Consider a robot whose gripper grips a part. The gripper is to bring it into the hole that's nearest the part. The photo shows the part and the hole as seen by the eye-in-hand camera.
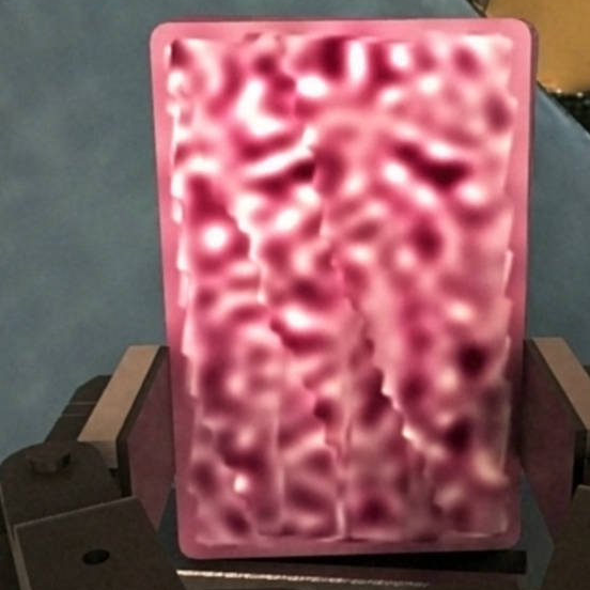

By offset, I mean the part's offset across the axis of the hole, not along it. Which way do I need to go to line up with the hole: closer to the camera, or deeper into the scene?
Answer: Closer to the camera.
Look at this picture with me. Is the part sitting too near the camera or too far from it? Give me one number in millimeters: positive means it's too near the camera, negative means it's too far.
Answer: -0.7 mm
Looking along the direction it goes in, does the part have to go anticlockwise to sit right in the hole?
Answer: No
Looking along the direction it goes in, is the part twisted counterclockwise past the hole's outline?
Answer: Yes.
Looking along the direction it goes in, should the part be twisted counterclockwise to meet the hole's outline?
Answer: No.
